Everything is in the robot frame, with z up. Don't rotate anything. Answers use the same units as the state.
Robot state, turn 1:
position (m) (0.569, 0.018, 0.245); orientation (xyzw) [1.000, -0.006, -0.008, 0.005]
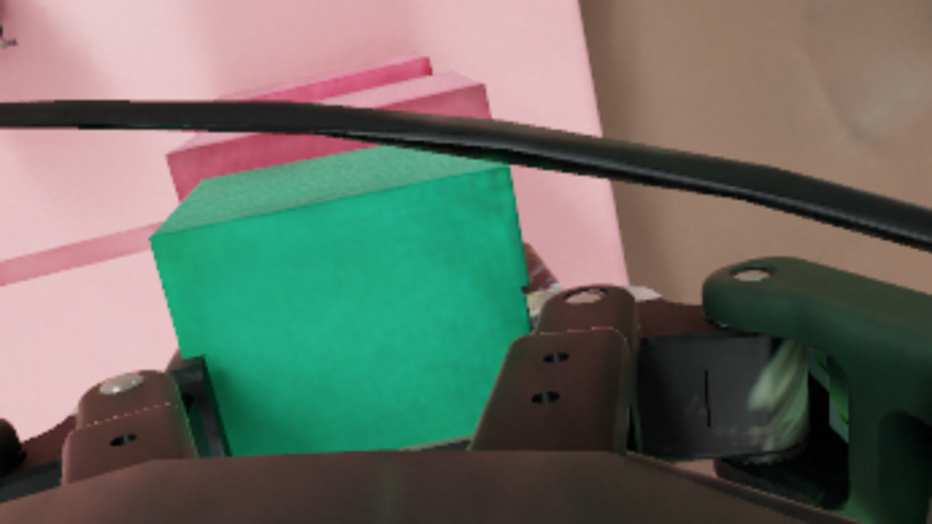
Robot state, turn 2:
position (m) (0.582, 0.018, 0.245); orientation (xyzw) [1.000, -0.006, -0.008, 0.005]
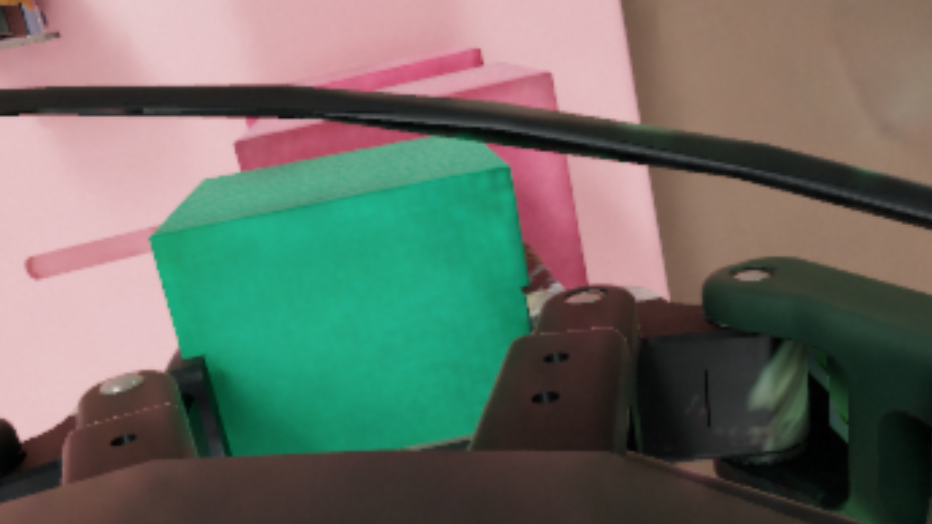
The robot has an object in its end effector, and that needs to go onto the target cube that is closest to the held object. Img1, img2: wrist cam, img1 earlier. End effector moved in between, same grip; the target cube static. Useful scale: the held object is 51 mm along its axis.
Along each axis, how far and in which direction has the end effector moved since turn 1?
(0.013, 0.000, 0.000)

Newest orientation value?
[1.000, -0.006, -0.008, 0.005]
